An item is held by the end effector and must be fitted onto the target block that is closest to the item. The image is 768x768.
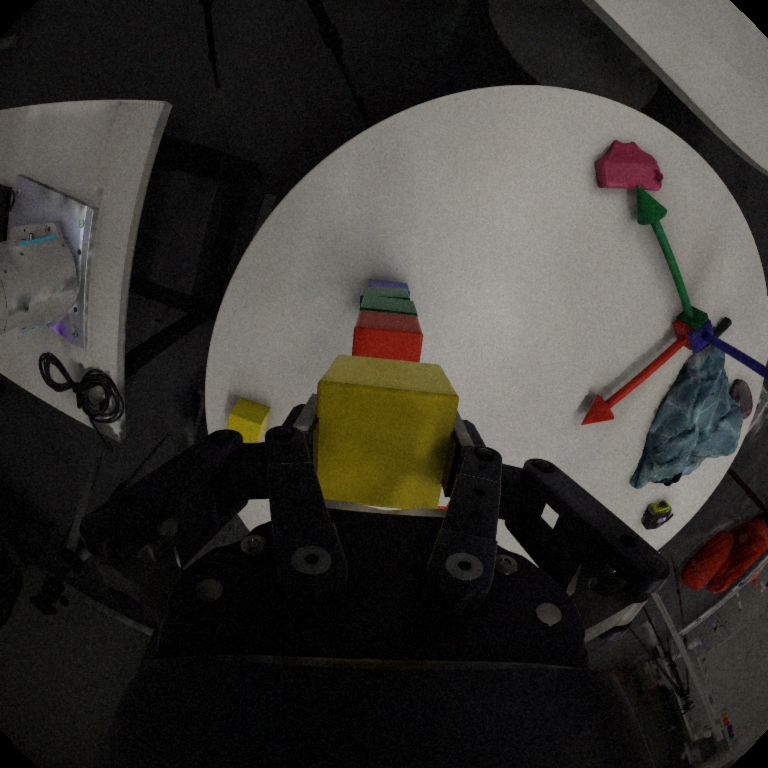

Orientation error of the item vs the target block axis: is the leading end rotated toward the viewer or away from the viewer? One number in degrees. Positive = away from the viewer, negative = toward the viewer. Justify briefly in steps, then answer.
If it were straight, the item would be seen about 31° from end-on
It's seen about 20° from end-on
Its rear end leans 31 - 20 = 11° toward the viewer, so its leading end points away from the viewer
So: 11
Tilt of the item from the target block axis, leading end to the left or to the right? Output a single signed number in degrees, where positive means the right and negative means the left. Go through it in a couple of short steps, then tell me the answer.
Leading end at [383, 408]
50 mm back along its center line: [383, 455]
If it were straight, that would be at [382, 475]
The difference has a component of 0.7 px to the right
At about 2.73 px/mm, that's 0.7 / 2.73 = 0.3 mm
Its rear end leans asin(0.3 / 50) = 0° that way
So: 0
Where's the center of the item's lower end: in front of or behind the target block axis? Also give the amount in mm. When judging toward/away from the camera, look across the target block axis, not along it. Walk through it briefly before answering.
Leading end at [383, 408], target block at [385, 361]
Gap along the axis ≈ 89.1 mm
Pushed straight on, it lands at [385, 344]
Its miss has a component of 17.4 px toward the viewer
Scale that way ≈ 1.28 px/mm
Offset = 17.4 / 1.28 = 13.6 mm
So: in front, 13.6 mm
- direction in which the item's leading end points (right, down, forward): [0.00, -0.28, 0.96]
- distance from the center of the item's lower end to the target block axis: 13.6 mm
